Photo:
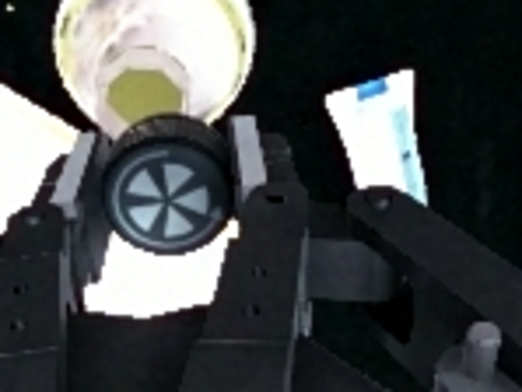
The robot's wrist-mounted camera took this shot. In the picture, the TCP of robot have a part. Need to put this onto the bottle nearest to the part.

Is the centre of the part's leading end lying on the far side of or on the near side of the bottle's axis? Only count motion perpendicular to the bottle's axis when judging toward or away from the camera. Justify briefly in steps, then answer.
Leading end at (170, 172), bottle at (142, 108)
Gap along the axis ≈ 11.1 mm
Pushed straight on, it lands at (171, 152)
Its miss has a component of 40.6 px to the far side
Scale that way ≈ 3.48 px/mm
Offset = 40.6 / 3.48 = 11.7 mm
Answer: Far side

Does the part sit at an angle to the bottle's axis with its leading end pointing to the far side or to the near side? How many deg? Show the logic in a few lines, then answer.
Leading end at (170, 172)
10 mm back along its center line: (168, 189)
If it were straight, that would be at (169, 192)
The difference has a component of 2.6 px to the near side
At about 3.66 px/mm, that's 2.6 / 3.66 = 0.7 mm
Its back end leans asin(0.7 / 10) = 4° that way, so its leading end points to the far side
Answer: 4 deg to the far side

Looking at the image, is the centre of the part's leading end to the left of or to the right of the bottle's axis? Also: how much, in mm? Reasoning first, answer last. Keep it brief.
Leading end at (170, 172), bottle at (142, 108)
Gap along the axis ≈ 11.1 mm
Pushed straight on, it lands at (171, 152)
Its miss has a component of 33.3 px right
Scale that way ≈ 3.85 px/mm
Offset = 33.3 / 3.85 = 8.6 mm
Answer: 8.6 mm right

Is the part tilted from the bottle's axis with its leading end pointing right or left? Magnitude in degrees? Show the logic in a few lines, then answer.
Leading end at (170, 172)
10 mm back along its center line: (168, 189)
If it were straight, that would be at (169, 192)
The difference has a component of 0.9 px left
At about 4.25 px/mm, that's 0.9 / 4.25 = 0.2 mm
Its back end leans asin(0.2 / 10) = 1° that way, so its leading end points right
Answer: 1 deg right
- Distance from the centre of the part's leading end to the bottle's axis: 14.5 mm
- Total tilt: 4 deg
